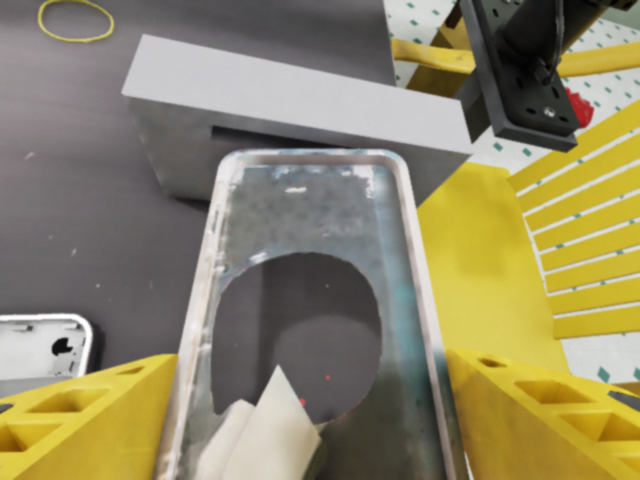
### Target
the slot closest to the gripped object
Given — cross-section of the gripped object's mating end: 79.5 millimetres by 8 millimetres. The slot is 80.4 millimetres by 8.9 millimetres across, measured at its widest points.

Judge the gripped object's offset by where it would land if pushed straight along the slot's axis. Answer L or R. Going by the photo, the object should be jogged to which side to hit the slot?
L
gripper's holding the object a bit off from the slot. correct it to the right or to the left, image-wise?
to the left
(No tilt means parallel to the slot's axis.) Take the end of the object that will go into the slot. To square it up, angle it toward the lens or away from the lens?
Toward the lens
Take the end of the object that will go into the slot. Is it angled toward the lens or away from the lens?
Away from the lens
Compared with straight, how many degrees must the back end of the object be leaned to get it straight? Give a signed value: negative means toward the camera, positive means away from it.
+6°
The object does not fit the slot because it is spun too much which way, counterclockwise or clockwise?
counterclockwise
